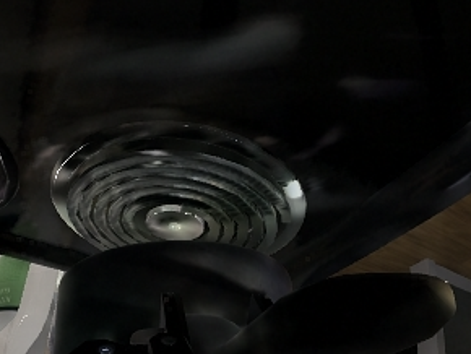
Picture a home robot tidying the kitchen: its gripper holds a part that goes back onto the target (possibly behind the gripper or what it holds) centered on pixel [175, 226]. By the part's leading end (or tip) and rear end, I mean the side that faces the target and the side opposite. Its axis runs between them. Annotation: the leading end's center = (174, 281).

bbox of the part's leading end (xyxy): [69, 238, 279, 308]
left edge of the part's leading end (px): (70, 281)
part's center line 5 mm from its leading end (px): (174, 286)
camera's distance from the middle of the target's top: 35.4 cm
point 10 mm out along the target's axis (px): (174, 236)
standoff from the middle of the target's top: 43.4 mm
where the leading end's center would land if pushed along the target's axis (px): (180, 234)
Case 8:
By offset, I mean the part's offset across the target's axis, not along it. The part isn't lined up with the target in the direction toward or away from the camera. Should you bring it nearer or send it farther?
Nearer
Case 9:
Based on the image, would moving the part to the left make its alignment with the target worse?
No
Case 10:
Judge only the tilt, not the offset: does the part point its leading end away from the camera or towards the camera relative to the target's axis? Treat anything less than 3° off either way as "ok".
towards
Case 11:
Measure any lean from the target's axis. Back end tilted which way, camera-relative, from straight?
Away from the camera.
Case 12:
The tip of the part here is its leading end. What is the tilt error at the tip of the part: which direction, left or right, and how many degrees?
Left, 8°
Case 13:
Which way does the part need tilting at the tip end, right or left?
Right
